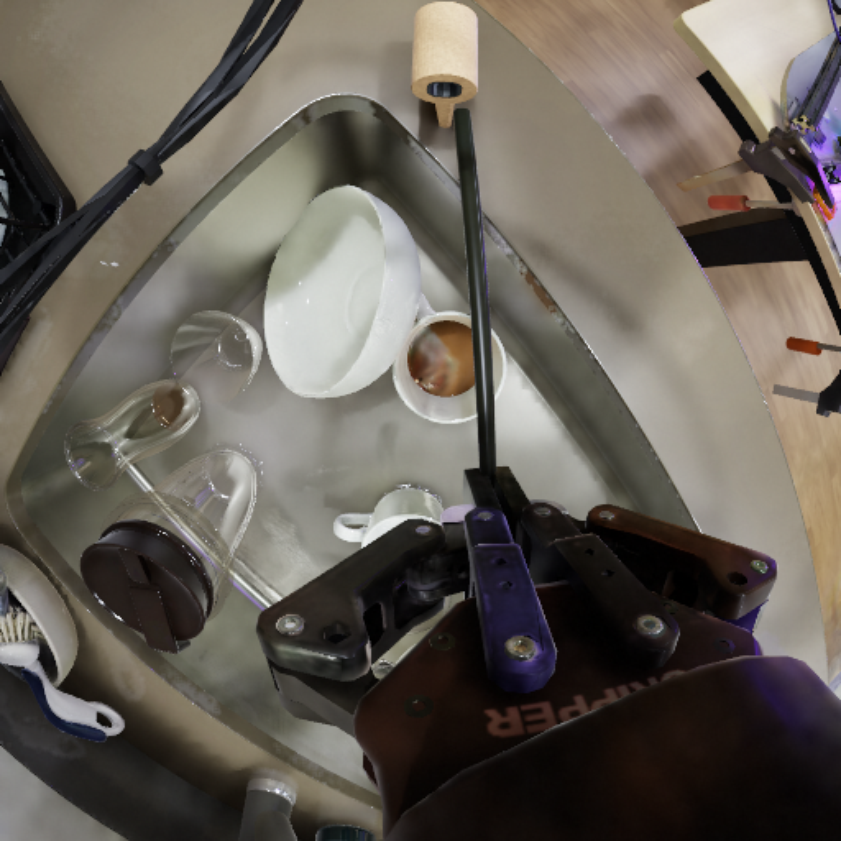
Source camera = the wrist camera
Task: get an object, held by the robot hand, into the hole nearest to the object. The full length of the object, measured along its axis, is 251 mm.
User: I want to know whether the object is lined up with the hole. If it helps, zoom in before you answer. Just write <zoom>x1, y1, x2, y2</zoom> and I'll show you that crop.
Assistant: <zoom>380, 40, 550, 210</zoom>
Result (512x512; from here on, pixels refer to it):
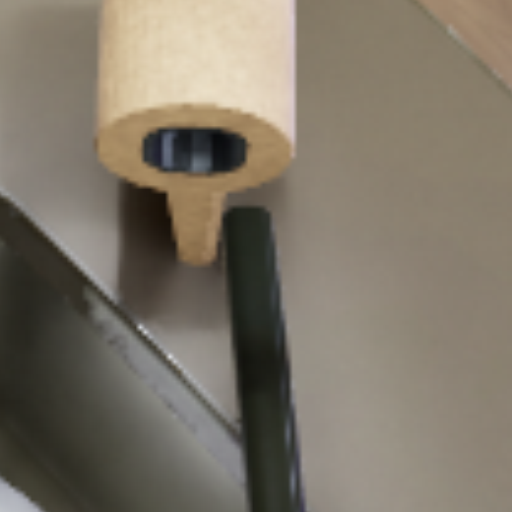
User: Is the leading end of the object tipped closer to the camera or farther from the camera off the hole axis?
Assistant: farther
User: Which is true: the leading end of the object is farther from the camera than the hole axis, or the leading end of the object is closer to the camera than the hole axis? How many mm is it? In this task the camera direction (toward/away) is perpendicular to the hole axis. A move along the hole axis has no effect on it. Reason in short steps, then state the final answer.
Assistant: Leading end at [245, 216], hole at [194, 151]
Gap along the axis ≈ 7.0 mm
Pushed straight in, it lands at [245, 179]
Its miss has a component of 26.2 px farther from the camera
Scale that way ≈ 3.06 px/mm
Offset = 26.2 / 3.06 = 8.6 mm
So: farther, 8.6 mm
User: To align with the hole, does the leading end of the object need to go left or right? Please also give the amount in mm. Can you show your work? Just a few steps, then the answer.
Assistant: Leading end at [245, 216], hole at [194, 151]
Gap along the axis ≈ 7.0 mm
Pushed straight in, it lands at [245, 179]
Its miss has a component of 51.6 px right
Scale that way ≈ 6.83 px/mm
Offset = 51.6 / 6.83 = 7.6 mm
So: left, 7.6 mm
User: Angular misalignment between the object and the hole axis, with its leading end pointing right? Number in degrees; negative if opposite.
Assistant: -5
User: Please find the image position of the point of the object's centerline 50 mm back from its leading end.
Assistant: [274, 492]
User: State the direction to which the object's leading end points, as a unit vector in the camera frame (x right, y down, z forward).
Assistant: [-0.04, -1.00, 0.00]
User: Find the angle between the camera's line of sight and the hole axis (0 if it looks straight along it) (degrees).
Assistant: 60°
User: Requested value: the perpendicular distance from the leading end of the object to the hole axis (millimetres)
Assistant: 11.4 mm
